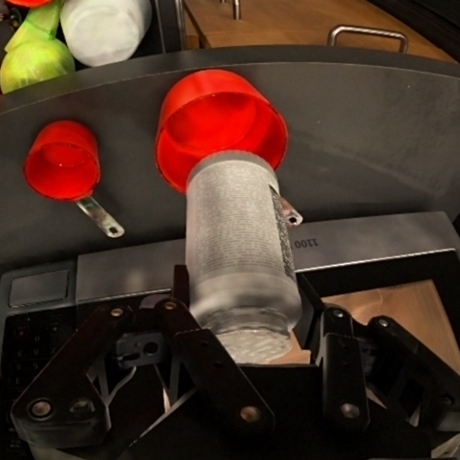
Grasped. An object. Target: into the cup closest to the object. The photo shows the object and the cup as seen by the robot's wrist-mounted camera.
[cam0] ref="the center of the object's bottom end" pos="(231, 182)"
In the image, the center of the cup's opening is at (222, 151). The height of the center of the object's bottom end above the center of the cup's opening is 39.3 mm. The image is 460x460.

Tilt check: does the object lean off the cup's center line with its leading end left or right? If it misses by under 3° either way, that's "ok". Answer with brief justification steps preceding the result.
Leading end at (231, 182)
50 mm back along its center line: (237, 250)
If it were straight, that would be at (251, 251)
The difference has a component of 12.4 px left
At about 1.99 px/mm, that's 12.4 / 1.99 = 6.2 mm
Its tail end leans asin(6.2 / 50) = 7° that way, so its leading end points right
So: Right

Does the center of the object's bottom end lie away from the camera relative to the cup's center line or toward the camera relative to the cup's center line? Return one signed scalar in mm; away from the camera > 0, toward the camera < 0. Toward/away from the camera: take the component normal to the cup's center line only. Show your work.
Leading end at (231, 182), cup at (222, 151)
Gap along the axis ≈ 39.3 mm
Pushed straight in, it lands at (219, 143)
Its miss has a component of 8.9 px toward the camera
Scale that way ≈ 1.13 px/mm
Offset = 8.9 / 1.13 = 7.9 mm
So: -7.9

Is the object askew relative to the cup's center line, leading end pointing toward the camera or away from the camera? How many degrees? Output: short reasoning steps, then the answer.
Leading end at (231, 182)
50 mm back along its center line: (237, 250)
If it were straight, that would be at (251, 251)
The difference has a component of 3.8 px toward the camera
At about 1.1 px/mm, that's 3.8 / 1.1 = 3.5 mm
Its tail end leans asin(3.5 / 50) = 4° that way, so its leading end points away from the camera
So: 4° away

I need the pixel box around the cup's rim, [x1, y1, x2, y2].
[157, 94, 284, 197]

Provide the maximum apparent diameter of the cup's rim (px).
128

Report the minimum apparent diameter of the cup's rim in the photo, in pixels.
100

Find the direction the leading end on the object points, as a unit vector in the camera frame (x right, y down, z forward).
[0.02, -0.86, 0.51]

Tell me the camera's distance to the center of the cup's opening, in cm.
24.2 cm

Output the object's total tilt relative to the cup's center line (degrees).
8
